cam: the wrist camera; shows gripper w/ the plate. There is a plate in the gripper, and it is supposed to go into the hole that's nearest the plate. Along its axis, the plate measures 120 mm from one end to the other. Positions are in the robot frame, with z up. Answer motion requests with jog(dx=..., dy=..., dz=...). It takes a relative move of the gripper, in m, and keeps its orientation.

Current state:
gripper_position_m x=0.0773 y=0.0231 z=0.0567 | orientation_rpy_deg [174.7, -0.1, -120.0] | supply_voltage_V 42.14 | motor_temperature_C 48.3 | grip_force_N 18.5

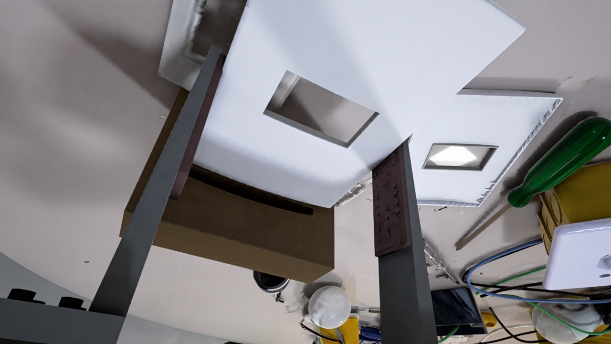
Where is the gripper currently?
x=0.0773 y=0.0231 z=0.0567
